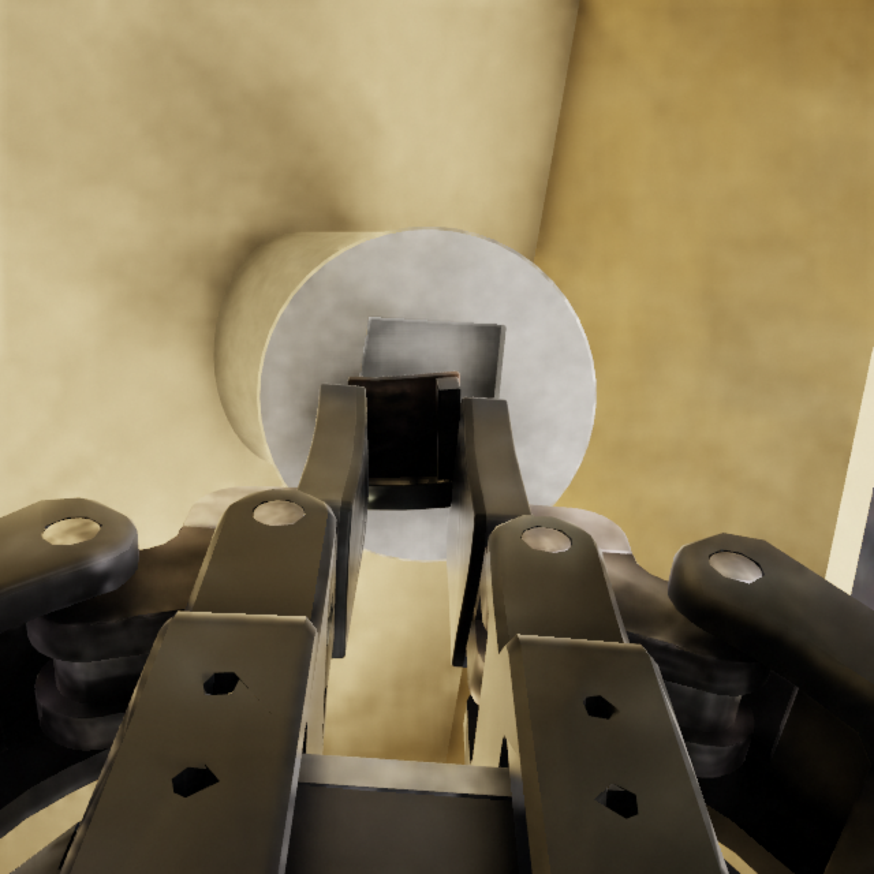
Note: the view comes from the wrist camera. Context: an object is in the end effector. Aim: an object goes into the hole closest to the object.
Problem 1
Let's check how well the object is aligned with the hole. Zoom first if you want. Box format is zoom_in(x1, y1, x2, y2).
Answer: zoom_in(270, 210, 630, 570)
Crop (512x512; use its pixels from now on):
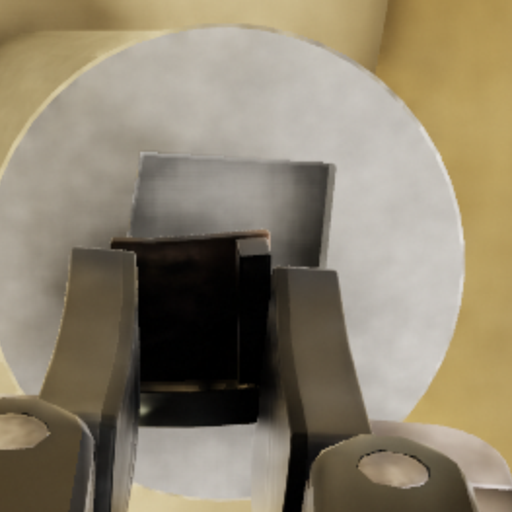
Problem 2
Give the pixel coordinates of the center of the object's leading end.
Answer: (189, 320)
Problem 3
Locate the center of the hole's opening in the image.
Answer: (224, 271)
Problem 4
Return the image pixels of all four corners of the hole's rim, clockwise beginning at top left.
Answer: (132, 146), (336, 164), (313, 391), (116, 376)
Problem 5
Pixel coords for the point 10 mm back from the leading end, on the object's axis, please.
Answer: (191, 359)
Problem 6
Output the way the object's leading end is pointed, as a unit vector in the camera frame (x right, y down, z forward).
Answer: [-0.05, -0.40, 0.92]
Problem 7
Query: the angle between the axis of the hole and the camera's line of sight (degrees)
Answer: 9 degrees
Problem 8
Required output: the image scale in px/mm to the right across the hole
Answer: 8.9
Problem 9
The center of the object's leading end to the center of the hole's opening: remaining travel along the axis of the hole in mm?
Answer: Can't tell exactly when looking along the axis: about 0 to 8 mm. A look from the side would settle it.
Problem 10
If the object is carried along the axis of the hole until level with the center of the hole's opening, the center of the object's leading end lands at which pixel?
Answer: (189, 312)
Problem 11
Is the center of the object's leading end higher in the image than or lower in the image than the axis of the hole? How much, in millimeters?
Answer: lower, 4.7 mm
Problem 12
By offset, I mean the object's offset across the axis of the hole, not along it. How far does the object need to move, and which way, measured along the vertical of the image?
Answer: 4.7 mm toward the top
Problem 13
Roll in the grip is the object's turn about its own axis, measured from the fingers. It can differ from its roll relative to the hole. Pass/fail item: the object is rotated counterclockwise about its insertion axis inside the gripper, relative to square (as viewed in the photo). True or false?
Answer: True
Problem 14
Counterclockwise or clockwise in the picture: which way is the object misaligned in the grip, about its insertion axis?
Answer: counterclockwise
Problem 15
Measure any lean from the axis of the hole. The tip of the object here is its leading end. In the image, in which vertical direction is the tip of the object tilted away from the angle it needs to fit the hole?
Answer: Up
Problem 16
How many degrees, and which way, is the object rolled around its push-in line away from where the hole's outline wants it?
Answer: 6° counterclockwise.
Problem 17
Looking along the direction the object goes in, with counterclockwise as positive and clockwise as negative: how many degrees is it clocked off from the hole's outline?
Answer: 6°
